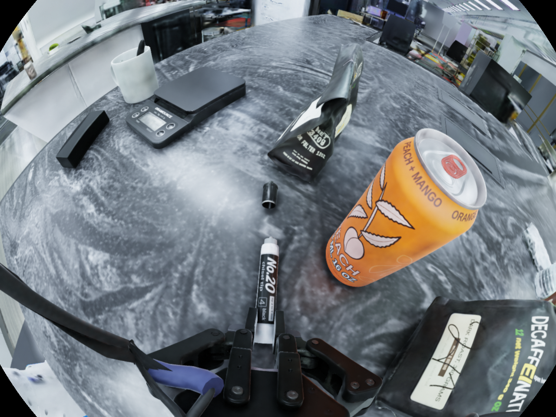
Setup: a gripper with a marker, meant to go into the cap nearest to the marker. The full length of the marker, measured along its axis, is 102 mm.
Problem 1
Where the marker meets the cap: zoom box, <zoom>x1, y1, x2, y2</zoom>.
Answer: <zoom>210, 170, 330, 290</zoom>
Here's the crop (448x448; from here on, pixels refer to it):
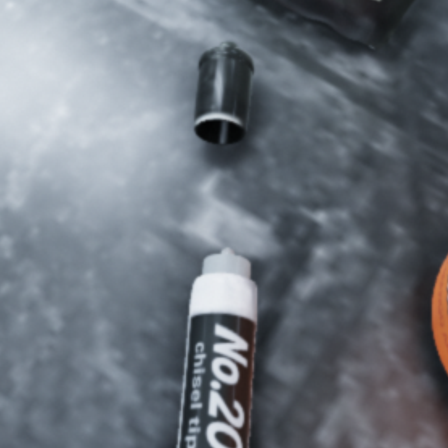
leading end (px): (228, 248)
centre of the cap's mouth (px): (219, 132)
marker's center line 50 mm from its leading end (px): (214, 432)
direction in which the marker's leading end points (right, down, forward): [0.06, -0.85, 0.52]
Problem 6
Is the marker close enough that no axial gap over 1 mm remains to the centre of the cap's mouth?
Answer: no
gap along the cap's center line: 37.2 mm
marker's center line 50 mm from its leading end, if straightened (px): (212, 433)
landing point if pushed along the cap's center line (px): (238, 129)
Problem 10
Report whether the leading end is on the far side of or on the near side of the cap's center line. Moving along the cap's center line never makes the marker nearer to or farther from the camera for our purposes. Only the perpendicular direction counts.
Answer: near side
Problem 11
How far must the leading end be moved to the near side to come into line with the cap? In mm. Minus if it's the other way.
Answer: -2.3
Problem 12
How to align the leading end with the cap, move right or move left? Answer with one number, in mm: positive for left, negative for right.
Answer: 5.3
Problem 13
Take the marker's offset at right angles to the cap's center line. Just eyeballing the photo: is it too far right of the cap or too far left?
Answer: It's too far right.
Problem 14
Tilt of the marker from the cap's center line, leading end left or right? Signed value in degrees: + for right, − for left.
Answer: 0
